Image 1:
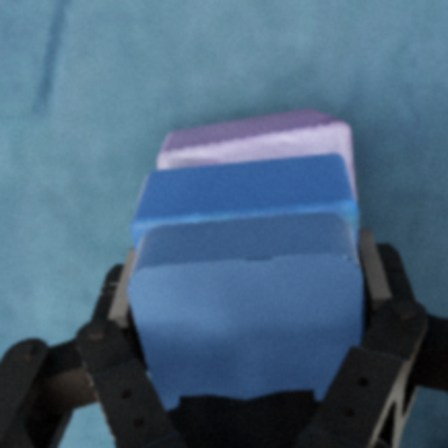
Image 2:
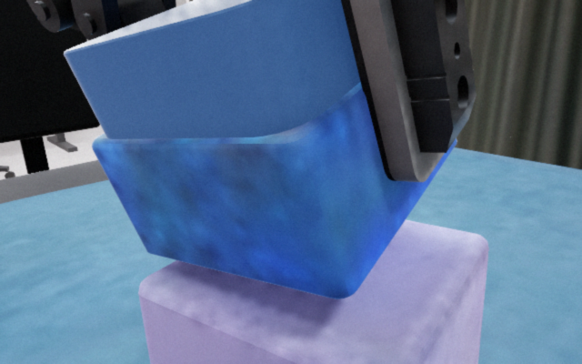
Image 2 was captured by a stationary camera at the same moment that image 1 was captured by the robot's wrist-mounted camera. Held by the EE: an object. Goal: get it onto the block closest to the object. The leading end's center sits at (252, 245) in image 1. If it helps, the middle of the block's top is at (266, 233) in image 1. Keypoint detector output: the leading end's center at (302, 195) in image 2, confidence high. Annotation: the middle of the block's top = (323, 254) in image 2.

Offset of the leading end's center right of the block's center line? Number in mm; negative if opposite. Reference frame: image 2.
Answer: -5
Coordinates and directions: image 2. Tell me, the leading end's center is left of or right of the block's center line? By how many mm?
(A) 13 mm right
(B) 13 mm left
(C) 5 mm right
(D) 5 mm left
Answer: D
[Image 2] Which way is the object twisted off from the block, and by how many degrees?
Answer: Clockwise, 2.1°
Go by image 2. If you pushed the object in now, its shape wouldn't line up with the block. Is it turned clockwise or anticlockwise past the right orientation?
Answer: It's turned clockwise past it.
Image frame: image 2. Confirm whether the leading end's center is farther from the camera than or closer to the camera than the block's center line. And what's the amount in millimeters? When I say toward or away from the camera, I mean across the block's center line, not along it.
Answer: 4 mm farther
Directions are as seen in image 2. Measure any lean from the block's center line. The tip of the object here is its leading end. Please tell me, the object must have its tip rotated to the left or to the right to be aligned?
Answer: To the left.
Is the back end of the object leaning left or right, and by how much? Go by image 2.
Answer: Left, 14.1°
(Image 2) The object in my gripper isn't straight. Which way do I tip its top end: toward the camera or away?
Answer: Away from the camera.
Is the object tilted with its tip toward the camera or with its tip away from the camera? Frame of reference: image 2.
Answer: It's tilted 9.1° with its tip away from the camera.
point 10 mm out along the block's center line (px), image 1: (269, 241)
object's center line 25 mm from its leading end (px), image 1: (251, 289)
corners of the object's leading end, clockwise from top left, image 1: (143, 170), (345, 151), (345, 310), (177, 321)
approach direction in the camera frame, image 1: [-0.03, -0.35, 0.94]
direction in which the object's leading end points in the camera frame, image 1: [0.05, -0.59, 0.80]
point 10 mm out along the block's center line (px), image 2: (322, 219)
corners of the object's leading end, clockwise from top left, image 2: (142, 252), (279, 140), (461, 139), (349, 304)
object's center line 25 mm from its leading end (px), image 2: (274, 108)
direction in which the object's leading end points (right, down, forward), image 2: [0.29, 0.85, 0.44]
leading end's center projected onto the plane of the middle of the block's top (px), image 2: (304, 247)
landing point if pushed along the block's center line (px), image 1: (248, 233)
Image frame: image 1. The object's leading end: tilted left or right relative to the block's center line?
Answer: right
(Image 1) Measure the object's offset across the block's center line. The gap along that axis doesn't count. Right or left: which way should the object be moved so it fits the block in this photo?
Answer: right
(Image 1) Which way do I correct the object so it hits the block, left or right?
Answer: right
